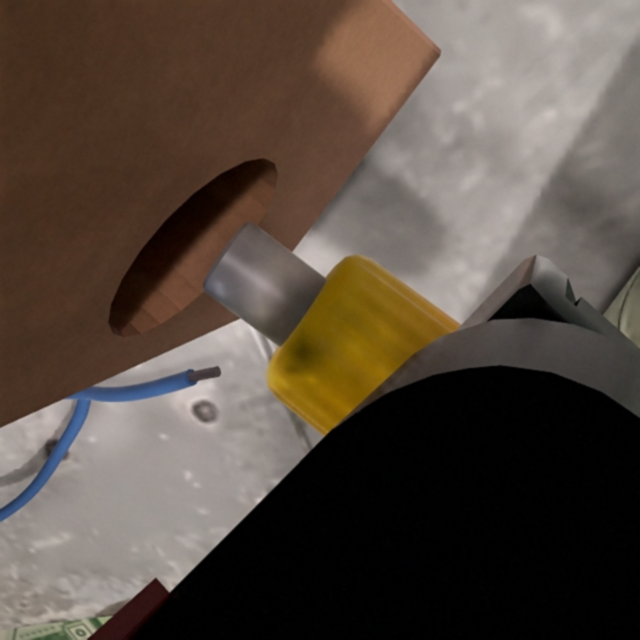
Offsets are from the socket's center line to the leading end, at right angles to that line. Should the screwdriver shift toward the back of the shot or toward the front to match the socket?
Toward the front

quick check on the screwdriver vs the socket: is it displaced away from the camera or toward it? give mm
away from the camera, 2.8 mm

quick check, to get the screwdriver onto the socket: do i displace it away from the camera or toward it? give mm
toward the camera, 2.8 mm

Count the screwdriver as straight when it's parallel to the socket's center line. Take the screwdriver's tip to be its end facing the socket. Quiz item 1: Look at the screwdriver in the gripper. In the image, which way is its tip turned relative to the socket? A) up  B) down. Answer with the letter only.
B

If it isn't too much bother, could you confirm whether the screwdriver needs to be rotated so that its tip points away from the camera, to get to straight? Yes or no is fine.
Yes

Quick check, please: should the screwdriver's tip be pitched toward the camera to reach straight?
No

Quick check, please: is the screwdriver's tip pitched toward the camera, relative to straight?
Yes

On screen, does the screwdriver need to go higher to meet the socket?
No
